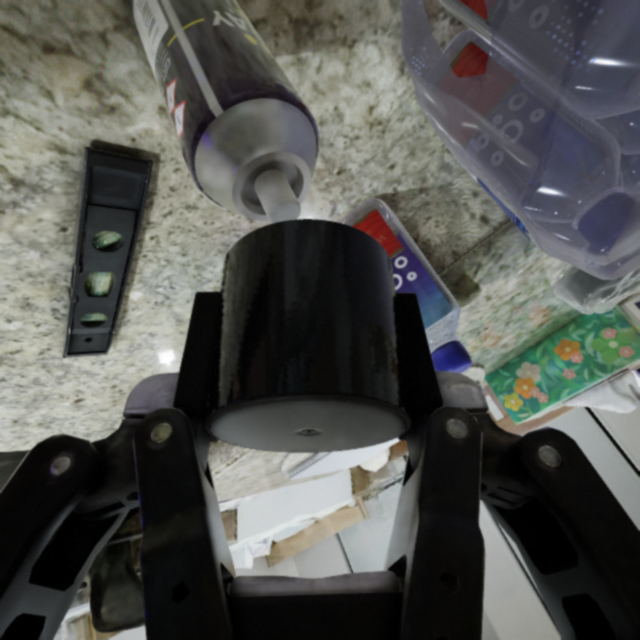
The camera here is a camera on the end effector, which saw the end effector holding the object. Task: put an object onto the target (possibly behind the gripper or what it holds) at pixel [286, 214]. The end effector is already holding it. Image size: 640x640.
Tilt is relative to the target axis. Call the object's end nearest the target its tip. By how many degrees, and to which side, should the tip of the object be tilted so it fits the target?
21° to the left
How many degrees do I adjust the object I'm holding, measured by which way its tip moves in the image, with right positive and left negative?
-21°
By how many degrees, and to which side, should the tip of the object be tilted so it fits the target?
21° to the left
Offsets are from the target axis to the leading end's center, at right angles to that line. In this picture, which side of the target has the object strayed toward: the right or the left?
It has strayed toward the left.
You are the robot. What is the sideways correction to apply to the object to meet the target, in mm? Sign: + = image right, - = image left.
+3.2 mm
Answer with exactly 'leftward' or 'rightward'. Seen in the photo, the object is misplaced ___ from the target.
leftward
